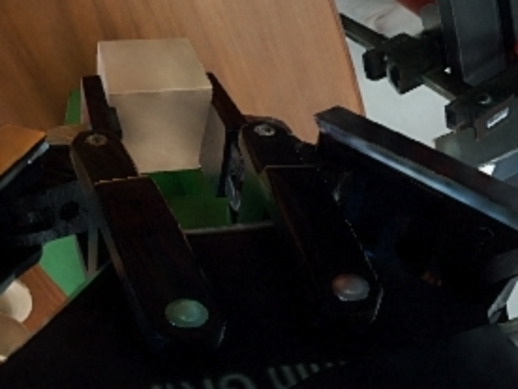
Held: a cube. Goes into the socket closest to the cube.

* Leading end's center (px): (145, 142)
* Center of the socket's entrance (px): (143, 169)
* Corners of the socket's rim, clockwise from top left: (90, 146), (179, 143), (202, 194), (98, 199)
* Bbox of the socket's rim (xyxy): [90, 143, 202, 199]
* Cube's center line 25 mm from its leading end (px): (151, 72)
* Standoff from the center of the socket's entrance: 0.015 m
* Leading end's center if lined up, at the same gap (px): (145, 130)

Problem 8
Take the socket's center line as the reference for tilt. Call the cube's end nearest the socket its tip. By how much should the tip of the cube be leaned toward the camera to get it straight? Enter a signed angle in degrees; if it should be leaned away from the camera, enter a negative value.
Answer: 9.7°

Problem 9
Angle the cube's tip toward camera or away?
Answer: toward

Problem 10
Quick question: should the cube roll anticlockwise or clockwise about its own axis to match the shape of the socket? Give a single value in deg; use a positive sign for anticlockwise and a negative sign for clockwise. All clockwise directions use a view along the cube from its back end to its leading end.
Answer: -0.9

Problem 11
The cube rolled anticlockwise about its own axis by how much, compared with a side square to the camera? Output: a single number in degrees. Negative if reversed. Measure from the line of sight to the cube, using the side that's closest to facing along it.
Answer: 13.1

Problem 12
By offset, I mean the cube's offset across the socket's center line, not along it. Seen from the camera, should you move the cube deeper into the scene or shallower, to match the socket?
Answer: Deeper
